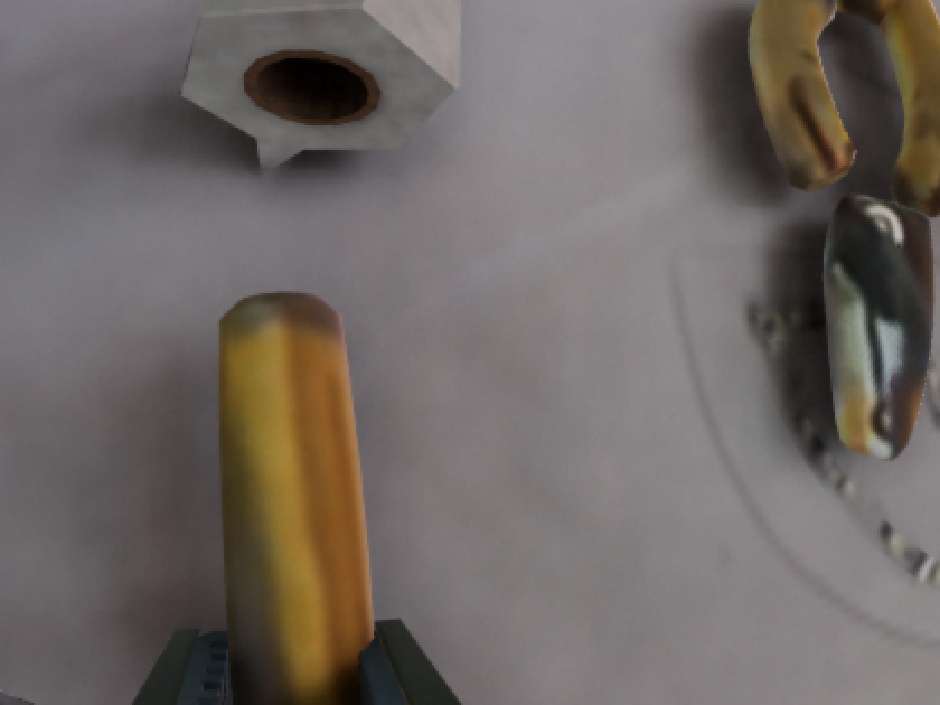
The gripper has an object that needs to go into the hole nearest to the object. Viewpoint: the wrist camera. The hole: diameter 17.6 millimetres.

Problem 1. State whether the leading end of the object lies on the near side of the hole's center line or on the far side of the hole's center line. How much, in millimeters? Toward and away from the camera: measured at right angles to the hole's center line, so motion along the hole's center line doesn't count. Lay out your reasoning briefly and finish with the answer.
Leading end at [281, 300], hole at [311, 90]
Gap along the axis ≈ 33.5 mm
Pushed straight in, it lands at [312, 82]
Its miss has a component of 8.9 px to the near side
Scale that way ≈ 3.54 px/mm
Offset = 8.9 / 3.54 = 2.5 mm
Answer: 2.5 mm to the near side

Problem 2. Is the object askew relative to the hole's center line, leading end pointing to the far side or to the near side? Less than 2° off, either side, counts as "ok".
ok

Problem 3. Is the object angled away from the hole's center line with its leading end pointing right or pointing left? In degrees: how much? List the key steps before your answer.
Leading end at [281, 300]
30 mm back along its center line: [286, 534]
If it were straight, that would be at [253, 533]
The difference has a component of 33.3 px right
At about 8.18 px/mm, that's 33.3 / 8.18 = 4.1 mm
Its rear end leans asin(4.1 / 30) = 8° that way, so its leading end points left
Answer: 8° left
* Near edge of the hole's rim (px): [316, 58]
